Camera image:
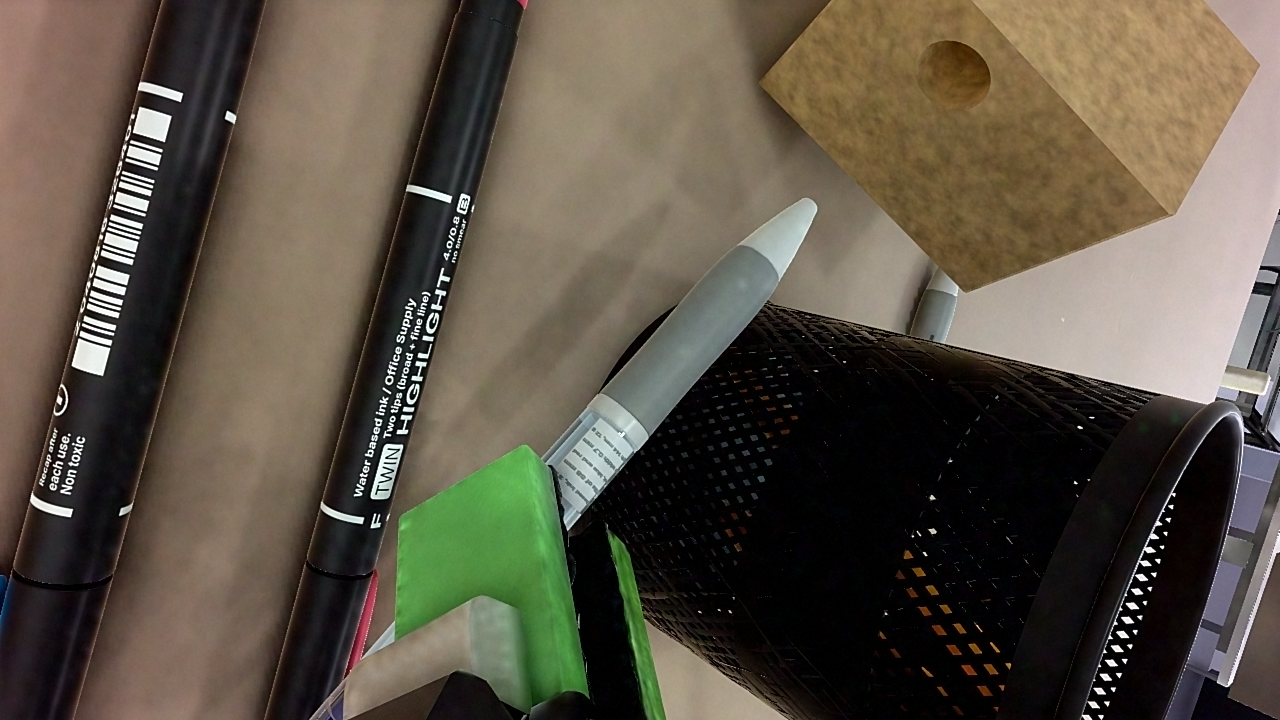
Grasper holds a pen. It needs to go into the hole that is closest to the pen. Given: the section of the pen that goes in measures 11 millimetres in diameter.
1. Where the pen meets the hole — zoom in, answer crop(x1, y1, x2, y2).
crop(610, 0, 1050, 440)
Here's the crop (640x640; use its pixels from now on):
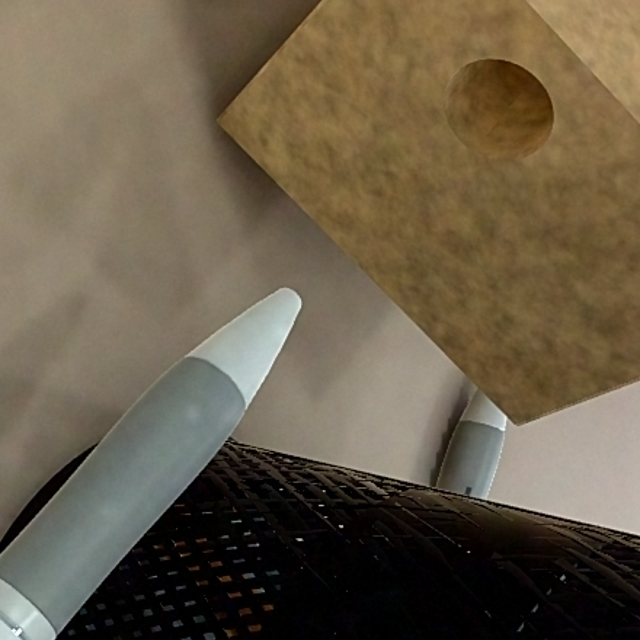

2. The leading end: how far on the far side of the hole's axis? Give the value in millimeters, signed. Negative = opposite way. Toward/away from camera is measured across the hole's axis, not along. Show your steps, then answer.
Leading end at (291, 297), hole at (497, 111)
Gap along the axis ≈ 35.1 mm
Pushed straight in, it lands at (432, 127)
Its miss has a component of 52.5 px away from the camera
Scale that way ≈ 6.51 px/mm
Offset = 52.5 / 6.51 = 8.1 mm
So: 8.1

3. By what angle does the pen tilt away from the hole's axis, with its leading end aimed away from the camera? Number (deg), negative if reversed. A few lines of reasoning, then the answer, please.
If it were straight, the pen would be seen about 53° from end-on
It's seen about 59° from end-on
Its rear end leans 59 - 53 = 6° away from the camera, so its leading end points towards the camera
So: -6

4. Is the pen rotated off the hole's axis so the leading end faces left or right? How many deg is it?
2° right

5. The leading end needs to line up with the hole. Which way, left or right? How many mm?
5.0 mm right

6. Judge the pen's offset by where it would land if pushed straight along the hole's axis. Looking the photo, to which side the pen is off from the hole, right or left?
Left

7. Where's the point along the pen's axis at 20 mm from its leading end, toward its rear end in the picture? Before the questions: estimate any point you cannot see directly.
(189, 412)

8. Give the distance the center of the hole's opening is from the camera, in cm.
15.9 cm

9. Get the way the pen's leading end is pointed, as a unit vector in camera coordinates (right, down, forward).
[0.65, -0.72, 0.25]

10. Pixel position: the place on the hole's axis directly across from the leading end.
(352, 289)

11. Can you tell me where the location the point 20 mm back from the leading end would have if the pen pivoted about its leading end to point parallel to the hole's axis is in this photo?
(198, 408)
